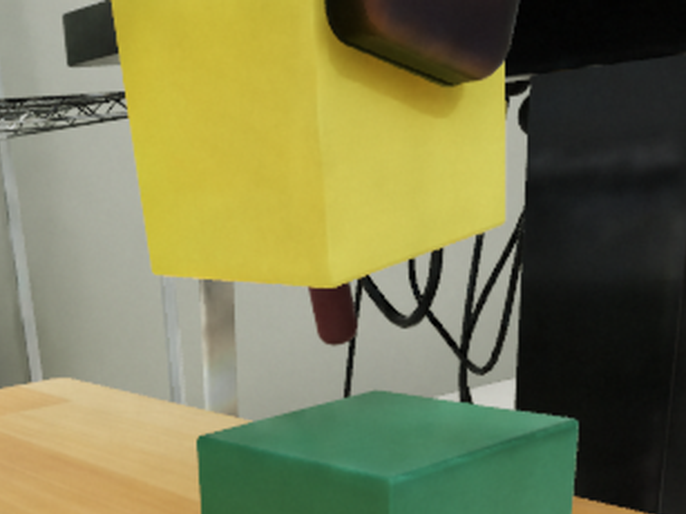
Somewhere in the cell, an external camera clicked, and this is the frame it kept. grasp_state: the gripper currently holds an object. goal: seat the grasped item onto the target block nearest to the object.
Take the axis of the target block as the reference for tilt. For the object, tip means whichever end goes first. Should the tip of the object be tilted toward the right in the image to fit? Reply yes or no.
no

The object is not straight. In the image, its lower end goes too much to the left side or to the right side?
right

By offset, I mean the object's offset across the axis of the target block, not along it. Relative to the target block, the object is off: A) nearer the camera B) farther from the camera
B

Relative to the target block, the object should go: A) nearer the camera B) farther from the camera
A

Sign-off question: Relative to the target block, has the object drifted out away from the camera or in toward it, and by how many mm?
Out away from the camera, 14.2 mm

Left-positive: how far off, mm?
6.2 mm

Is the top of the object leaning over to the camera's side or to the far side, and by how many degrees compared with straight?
To the camera's side, 6 degrees.
